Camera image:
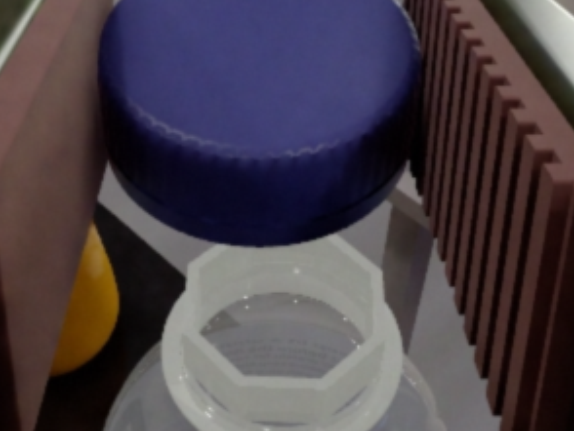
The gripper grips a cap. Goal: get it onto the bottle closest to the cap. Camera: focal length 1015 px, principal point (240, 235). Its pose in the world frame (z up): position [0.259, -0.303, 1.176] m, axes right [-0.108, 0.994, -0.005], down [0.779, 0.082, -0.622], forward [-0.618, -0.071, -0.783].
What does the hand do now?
Move the cap 3.6 mm to the right and 2.6 mm nearer to the camera. Then push it straight on.

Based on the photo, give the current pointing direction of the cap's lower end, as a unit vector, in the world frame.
[0.01, 0.00, -1.00]

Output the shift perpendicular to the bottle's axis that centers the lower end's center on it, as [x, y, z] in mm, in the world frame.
[2.4, 3.7, 0.0]

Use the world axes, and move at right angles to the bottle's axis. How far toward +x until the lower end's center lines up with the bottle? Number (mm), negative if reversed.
2.4
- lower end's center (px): (257, 128)
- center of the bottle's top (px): (284, 300)
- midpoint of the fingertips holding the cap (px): (257, 36)
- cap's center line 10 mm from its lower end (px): (258, 53)
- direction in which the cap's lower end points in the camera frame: [0.00, 0.63, 0.78]
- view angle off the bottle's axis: 35 degrees
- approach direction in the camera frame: [0.00, 0.62, 0.78]
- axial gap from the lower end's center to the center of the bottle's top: 26.9 mm
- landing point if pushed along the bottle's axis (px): (255, 282)
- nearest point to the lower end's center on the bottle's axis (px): (292, 148)
